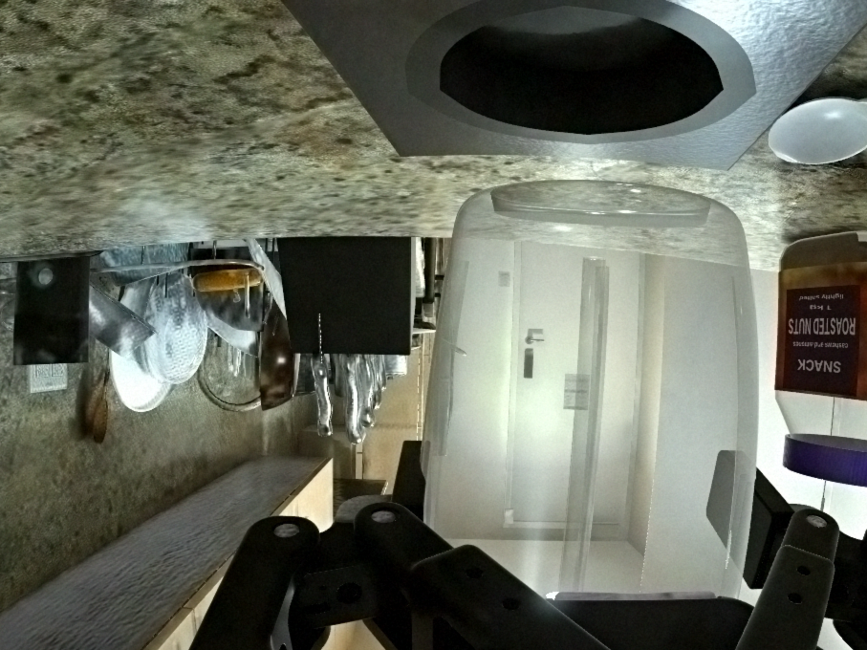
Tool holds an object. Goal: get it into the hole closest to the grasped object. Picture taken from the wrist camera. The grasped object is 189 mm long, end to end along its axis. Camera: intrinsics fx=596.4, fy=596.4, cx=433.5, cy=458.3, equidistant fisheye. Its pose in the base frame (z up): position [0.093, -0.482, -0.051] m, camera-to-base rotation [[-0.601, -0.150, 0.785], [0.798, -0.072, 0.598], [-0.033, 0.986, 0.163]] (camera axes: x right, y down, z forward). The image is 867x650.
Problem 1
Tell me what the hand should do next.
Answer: Tilt the object's back end 8° nearer to the camera, pivoting on its leading end. Shift the object 0.5 cm to the left and 1.4 cm further from the camera. Then guide it straight in.
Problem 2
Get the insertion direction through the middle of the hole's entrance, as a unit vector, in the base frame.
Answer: [0.00, 0.00, -1.00]
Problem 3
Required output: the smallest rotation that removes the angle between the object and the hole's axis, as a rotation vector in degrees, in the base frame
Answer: [6, -6, 0]
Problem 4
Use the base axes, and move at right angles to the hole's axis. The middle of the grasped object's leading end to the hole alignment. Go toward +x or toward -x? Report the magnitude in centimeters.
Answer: 1.2 cm +x
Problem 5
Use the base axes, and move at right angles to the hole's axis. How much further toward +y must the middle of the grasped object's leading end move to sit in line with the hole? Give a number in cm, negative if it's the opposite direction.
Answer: 0.8
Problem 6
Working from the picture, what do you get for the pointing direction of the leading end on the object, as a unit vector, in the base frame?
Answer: [-0.10, -0.11, -0.99]
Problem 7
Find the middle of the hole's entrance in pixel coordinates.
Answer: (579, 83)
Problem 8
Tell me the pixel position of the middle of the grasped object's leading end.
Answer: (600, 197)
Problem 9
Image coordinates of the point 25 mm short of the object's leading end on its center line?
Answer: (598, 301)
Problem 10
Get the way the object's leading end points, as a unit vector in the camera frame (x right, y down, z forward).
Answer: [0.00, -0.95, -0.30]
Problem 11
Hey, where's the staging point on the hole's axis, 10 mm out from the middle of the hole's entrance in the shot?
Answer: (580, 114)
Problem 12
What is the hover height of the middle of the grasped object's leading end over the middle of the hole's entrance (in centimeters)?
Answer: 3.8
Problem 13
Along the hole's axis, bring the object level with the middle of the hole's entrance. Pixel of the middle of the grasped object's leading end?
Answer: (597, 60)
